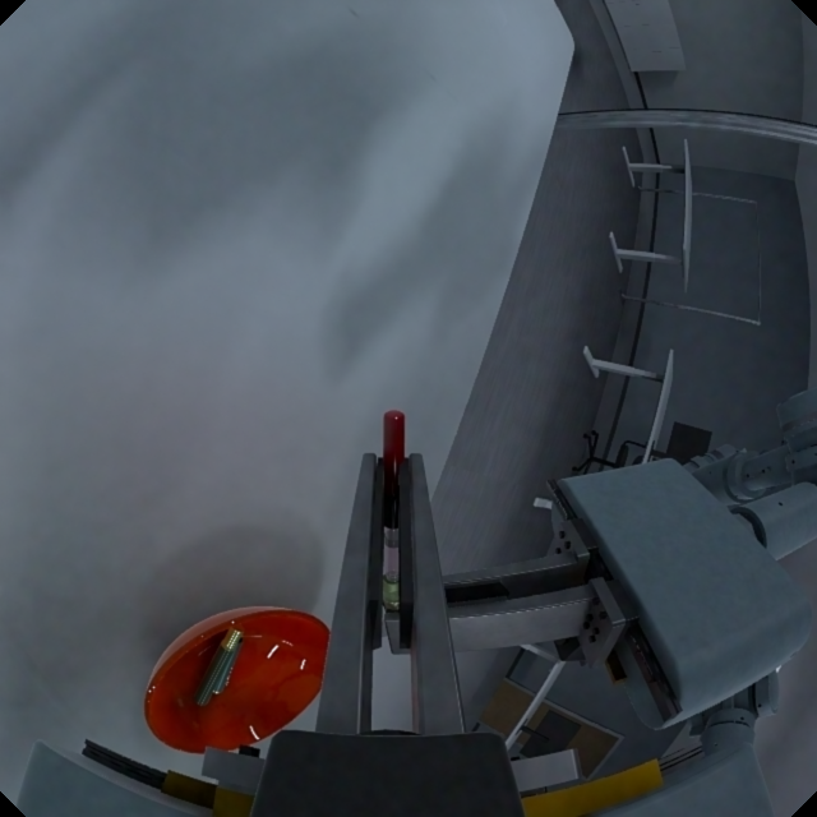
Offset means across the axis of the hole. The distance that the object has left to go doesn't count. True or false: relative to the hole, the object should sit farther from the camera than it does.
True

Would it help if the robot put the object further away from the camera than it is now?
Yes

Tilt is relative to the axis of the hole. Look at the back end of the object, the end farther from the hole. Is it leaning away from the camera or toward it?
Toward it

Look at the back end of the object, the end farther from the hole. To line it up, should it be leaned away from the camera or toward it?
Away

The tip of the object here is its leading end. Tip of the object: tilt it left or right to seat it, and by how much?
Right by 5.0°

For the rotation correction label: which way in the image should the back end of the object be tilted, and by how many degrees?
Left, 5.0°

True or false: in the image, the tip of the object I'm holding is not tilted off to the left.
False
